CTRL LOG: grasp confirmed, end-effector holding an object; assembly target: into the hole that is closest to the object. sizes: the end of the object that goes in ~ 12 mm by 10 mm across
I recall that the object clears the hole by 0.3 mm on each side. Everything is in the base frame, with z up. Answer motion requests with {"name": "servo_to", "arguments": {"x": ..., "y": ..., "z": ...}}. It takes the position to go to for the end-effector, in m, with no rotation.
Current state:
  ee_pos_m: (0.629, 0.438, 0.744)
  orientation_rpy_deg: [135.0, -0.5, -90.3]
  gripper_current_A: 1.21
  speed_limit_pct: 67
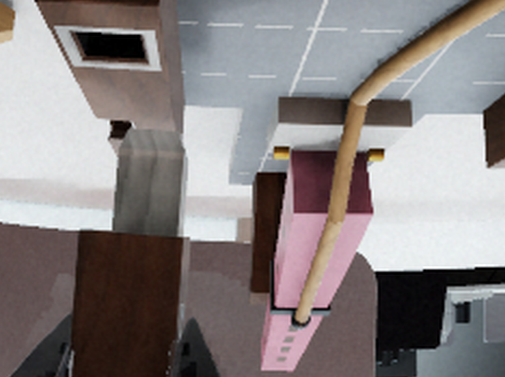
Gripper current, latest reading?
1.21 A
